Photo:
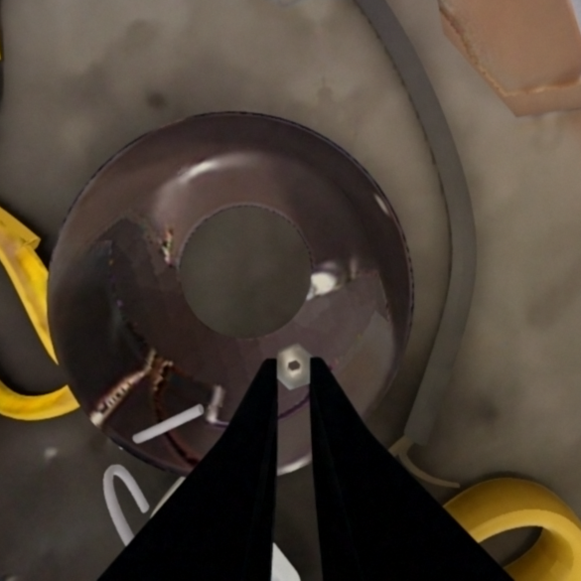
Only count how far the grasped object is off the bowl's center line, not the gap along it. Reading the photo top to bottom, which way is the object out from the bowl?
Toward the bottom
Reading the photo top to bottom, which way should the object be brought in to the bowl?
Toward the top
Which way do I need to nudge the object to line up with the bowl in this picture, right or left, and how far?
Left, 17.3 mm
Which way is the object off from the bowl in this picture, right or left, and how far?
Right, 17.3 mm
